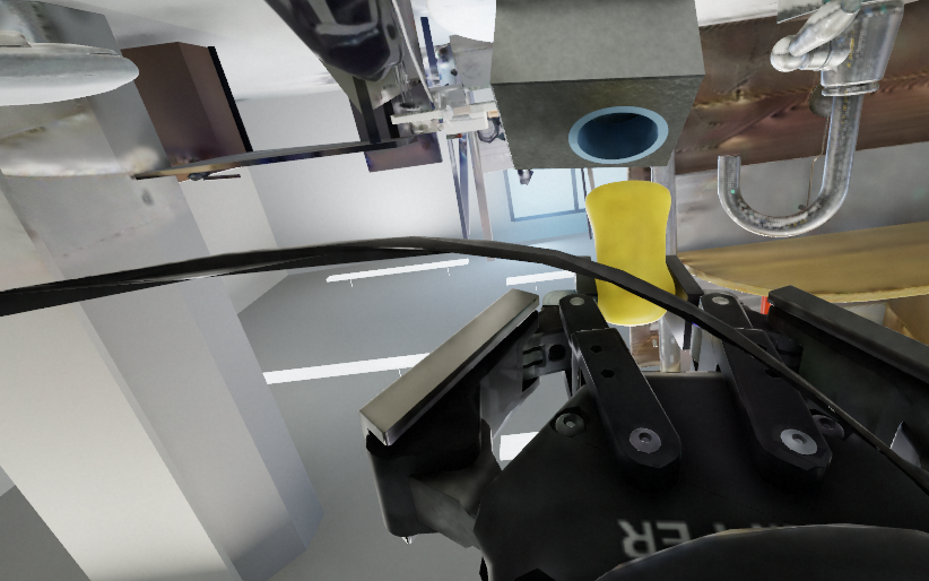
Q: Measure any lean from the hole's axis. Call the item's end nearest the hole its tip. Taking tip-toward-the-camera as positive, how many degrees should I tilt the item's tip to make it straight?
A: -7 degrees
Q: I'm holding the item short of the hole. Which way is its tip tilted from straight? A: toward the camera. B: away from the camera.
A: A
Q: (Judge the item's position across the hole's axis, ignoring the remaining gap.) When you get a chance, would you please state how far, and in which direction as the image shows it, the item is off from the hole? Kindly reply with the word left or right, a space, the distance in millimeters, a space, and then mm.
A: right 3 mm
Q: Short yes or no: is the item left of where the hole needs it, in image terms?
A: No
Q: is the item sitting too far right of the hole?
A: yes
